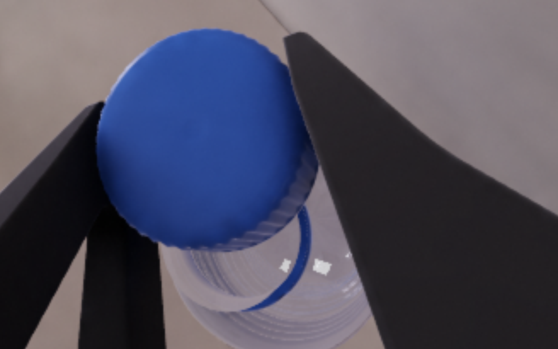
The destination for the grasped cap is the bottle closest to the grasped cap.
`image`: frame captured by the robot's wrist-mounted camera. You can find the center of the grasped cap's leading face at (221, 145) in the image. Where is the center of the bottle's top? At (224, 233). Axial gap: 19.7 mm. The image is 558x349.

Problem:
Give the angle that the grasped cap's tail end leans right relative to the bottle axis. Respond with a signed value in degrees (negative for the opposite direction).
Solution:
-1

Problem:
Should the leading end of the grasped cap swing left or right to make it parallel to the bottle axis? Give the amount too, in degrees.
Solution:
left, 1 degree

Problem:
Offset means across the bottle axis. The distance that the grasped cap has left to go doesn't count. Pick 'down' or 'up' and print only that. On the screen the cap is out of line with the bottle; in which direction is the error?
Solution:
up

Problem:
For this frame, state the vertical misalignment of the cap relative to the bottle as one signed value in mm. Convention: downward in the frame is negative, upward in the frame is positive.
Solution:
+13.2 mm

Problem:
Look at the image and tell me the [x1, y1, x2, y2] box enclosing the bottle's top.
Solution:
[160, 162, 293, 311]

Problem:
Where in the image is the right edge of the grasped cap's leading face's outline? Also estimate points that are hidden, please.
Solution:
(320, 140)

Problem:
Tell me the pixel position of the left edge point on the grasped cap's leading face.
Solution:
(134, 149)

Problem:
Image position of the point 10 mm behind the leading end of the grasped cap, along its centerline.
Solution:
(199, 131)

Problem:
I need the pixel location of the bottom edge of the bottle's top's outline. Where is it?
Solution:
(224, 312)

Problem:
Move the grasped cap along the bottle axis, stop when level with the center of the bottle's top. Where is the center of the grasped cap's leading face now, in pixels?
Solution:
(249, 159)
